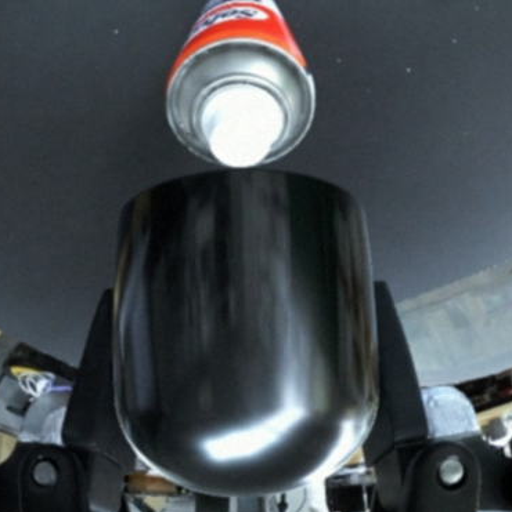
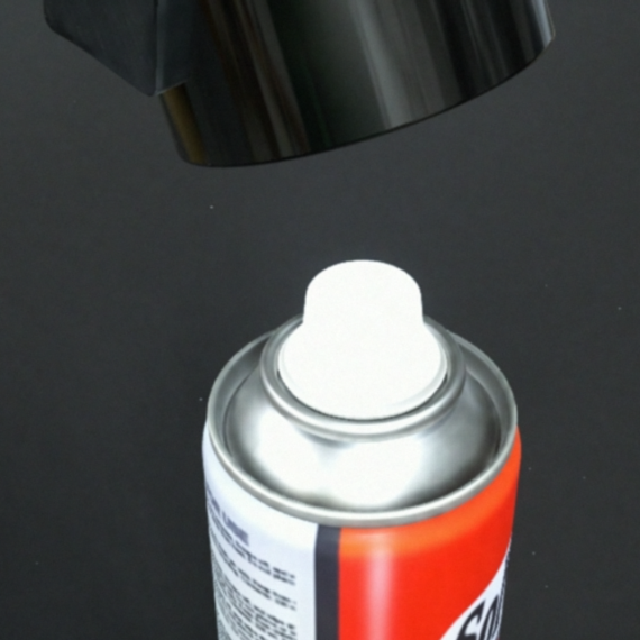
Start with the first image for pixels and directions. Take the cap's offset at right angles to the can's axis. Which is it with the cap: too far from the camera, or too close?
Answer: Too far from the camera, 1 mm.
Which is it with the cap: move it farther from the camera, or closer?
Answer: Move it closer to the camera, 1 mm.
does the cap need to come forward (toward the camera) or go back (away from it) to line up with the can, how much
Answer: forward, 1 mm
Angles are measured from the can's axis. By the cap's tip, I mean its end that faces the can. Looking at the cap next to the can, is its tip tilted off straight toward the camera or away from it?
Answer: Its tip is tilted off toward the camera.
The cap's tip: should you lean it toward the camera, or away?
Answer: away
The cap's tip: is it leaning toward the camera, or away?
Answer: toward
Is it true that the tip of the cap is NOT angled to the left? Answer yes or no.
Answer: no
